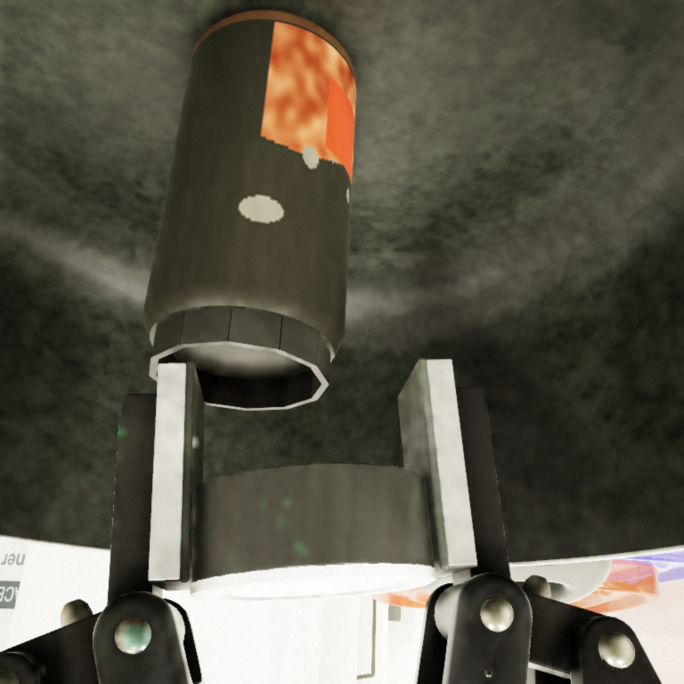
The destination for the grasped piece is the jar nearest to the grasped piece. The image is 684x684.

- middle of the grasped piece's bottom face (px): [309, 490]
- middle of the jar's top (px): [238, 379]
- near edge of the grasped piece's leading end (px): [320, 462]
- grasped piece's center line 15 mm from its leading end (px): [313, 579]
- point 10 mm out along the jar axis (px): [233, 427]
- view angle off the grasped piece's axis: 78 deg
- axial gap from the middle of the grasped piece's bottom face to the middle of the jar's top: 23 mm
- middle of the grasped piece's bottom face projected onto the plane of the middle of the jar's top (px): [317, 373]
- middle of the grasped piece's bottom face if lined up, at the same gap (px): [225, 493]

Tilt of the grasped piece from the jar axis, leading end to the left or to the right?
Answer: left

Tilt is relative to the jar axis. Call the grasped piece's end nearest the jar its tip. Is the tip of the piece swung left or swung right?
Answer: It's swung left.

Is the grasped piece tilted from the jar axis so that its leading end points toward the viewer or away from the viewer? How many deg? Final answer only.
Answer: toward, 1 deg

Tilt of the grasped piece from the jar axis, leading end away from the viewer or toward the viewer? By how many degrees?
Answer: toward, 1 deg

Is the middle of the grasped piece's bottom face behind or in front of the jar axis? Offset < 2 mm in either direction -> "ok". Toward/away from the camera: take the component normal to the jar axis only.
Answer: in front

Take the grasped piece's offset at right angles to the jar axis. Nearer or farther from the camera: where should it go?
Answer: farther
